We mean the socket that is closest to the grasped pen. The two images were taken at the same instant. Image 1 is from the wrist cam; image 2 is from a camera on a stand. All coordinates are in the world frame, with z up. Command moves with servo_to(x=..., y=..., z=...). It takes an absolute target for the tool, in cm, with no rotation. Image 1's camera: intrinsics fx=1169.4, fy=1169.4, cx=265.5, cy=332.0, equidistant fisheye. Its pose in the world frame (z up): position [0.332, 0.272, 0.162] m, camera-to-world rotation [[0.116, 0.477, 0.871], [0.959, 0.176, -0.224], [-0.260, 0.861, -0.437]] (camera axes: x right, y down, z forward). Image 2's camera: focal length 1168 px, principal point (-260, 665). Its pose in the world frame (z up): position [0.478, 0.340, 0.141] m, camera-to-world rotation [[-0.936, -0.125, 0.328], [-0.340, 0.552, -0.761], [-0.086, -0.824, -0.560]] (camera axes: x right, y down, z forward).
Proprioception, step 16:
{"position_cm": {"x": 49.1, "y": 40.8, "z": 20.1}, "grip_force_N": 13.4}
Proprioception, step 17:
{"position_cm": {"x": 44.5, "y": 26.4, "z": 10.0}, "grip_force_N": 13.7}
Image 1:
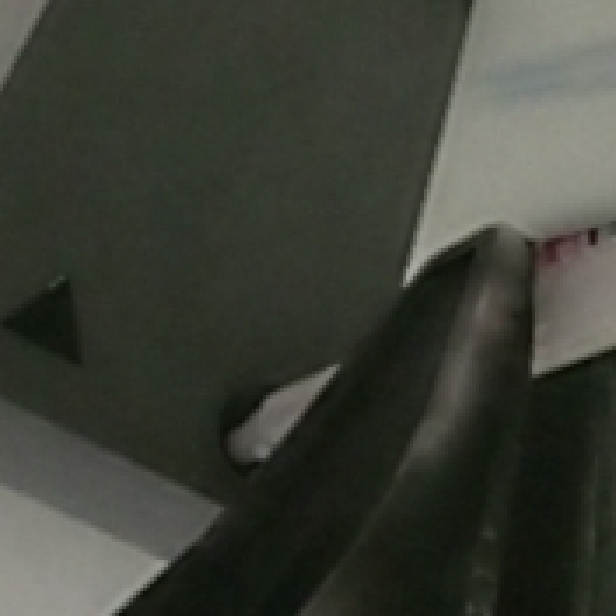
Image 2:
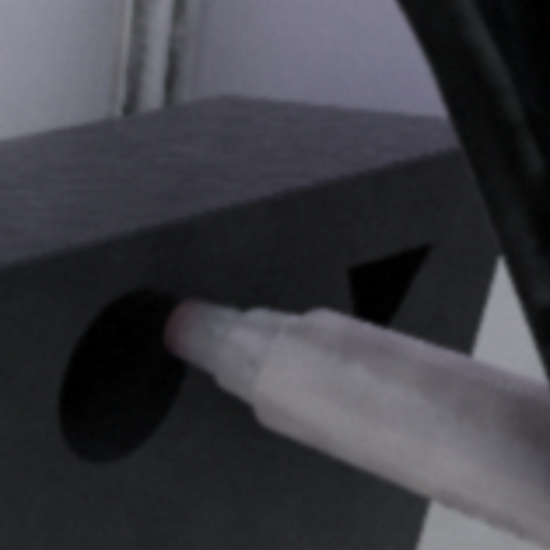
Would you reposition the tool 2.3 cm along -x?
servo_to(x=42.2, y=26.4, z=10.0)
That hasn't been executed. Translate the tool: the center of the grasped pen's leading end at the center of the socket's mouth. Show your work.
Now at {"x": 44.5, "y": 26.4, "z": 10.0}
Move by {"x": 0.3, "y": 0.3, "z": -0.4}
x: 44.5 + 0.3 = 44.8
y: 26.4 + 0.3 = 26.7
z: 10.0 - 0.4 = 9.6
Answer: servo_to(x=44.8, y=26.7, z=9.6)
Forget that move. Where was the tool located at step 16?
{"x": 49.1, "y": 40.8, "z": 20.1}
